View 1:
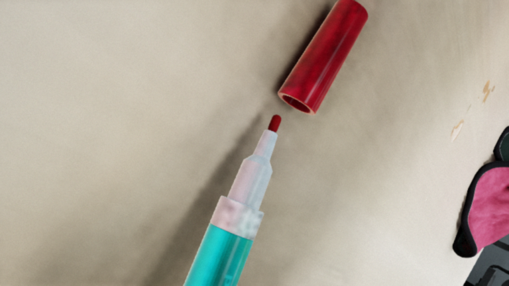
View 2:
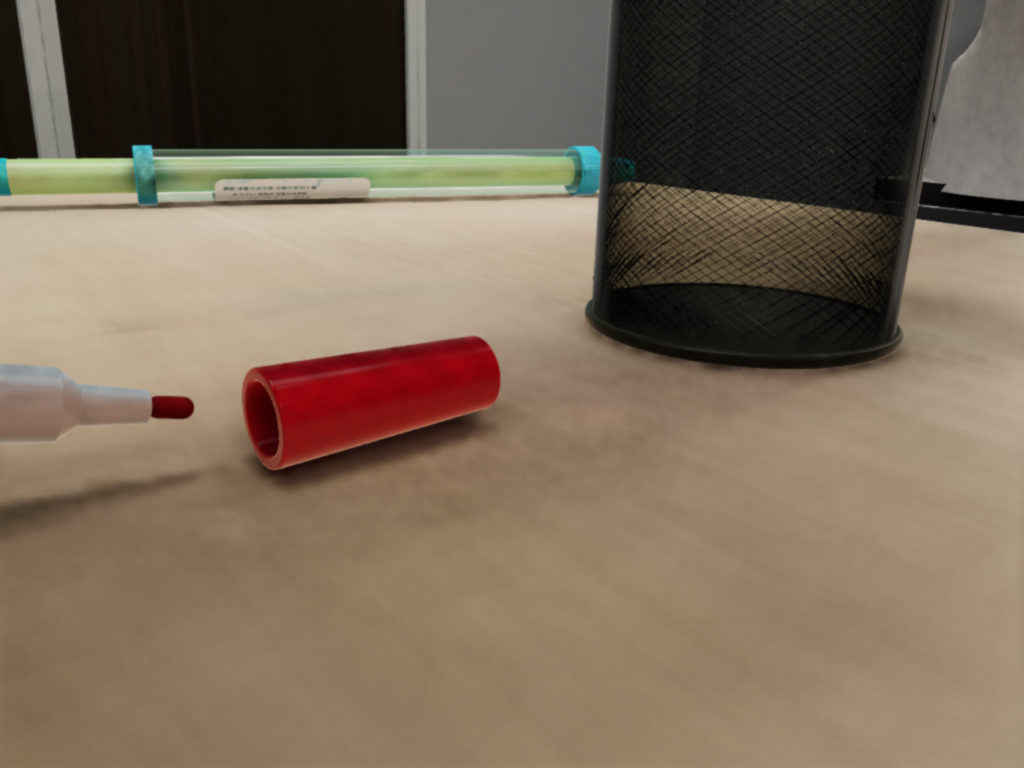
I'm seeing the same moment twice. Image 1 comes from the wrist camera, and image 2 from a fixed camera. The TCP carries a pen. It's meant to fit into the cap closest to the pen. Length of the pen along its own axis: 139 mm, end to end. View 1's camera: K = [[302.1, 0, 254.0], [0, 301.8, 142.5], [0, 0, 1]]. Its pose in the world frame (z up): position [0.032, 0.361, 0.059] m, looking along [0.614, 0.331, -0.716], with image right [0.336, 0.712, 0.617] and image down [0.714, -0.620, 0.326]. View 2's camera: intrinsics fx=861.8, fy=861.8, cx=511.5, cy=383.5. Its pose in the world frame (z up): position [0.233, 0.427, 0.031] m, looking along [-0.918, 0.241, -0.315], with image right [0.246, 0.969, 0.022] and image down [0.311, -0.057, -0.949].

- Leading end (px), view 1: [278, 115]
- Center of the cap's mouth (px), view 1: [296, 104]
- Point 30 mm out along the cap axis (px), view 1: [256, 170]
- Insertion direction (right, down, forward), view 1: [0.52, -0.86, 0.05]
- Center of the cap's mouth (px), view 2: [261, 419]
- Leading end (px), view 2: [193, 407]
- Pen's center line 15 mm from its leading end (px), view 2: [91, 405]
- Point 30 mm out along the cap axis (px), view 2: [55, 464]
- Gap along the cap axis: 8.3 mm
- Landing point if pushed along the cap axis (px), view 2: [243, 397]
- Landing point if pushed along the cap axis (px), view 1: [289, 96]

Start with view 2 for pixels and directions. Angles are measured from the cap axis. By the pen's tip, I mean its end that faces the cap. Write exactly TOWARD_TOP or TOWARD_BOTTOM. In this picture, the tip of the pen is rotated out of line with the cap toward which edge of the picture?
TOWARD_BOTTOM

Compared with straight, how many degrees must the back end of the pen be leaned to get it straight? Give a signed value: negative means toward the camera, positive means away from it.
+4°

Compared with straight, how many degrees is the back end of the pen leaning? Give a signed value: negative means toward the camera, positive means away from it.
-4°

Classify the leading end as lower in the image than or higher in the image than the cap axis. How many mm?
4.1 mm higher

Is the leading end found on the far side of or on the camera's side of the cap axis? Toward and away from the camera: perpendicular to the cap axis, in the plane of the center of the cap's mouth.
Far side

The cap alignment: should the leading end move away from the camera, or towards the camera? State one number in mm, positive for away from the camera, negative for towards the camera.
-5.9
